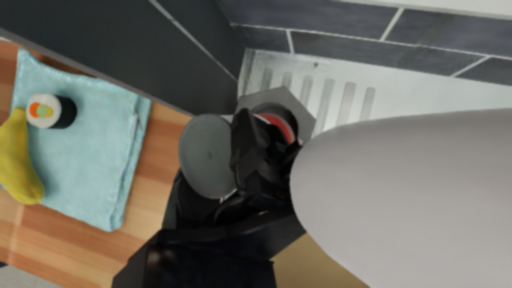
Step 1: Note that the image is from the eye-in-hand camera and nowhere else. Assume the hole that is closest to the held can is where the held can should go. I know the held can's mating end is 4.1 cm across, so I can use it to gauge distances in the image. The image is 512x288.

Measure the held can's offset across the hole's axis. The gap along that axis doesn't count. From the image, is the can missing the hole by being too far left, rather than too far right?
No
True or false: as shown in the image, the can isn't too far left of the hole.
True
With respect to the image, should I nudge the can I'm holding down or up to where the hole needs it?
up
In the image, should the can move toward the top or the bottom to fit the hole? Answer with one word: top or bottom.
top
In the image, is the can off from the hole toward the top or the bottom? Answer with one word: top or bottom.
bottom
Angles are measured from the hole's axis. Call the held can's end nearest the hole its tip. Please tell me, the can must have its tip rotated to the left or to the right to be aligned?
To the left.
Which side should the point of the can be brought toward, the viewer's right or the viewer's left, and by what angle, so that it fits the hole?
The viewer's left, 21°
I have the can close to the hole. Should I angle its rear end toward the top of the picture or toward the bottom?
Top
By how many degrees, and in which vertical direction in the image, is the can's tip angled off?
8° up
